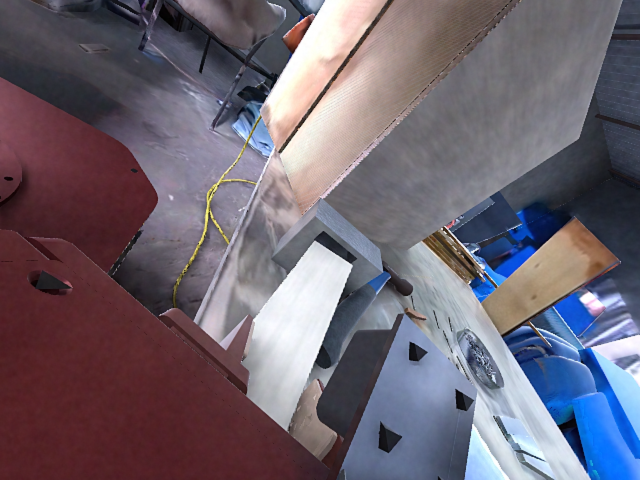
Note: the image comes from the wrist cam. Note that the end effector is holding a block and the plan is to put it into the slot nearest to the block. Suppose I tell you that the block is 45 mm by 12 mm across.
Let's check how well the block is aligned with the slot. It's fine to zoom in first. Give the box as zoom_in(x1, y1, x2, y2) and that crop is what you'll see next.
zoom_in(170, 200, 440, 470)
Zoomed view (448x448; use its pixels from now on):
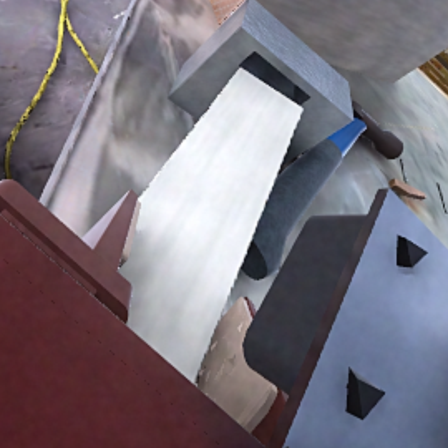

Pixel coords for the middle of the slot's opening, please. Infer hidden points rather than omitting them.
[275, 81]

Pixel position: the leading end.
[267, 93]

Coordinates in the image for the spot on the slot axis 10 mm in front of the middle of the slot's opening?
[274, 91]

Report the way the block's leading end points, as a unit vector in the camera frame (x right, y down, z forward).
[0.34, -0.46, 0.82]

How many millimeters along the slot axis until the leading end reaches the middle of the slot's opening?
9.5 mm

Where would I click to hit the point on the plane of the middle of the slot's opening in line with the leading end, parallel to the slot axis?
[268, 84]

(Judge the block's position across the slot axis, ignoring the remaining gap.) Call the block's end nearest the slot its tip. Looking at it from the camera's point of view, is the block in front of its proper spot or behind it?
behind

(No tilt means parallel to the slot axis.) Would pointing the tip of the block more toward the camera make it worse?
No

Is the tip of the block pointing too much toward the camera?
No

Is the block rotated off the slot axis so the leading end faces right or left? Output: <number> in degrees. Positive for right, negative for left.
12.8

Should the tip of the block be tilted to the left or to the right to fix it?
The tip should be tilted to the left.

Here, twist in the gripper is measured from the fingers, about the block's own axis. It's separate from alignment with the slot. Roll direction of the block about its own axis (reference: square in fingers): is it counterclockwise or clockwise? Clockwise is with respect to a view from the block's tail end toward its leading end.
counterclockwise

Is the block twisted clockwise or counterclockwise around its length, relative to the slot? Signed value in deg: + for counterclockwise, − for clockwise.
15.2

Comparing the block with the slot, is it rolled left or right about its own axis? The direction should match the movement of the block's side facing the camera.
left
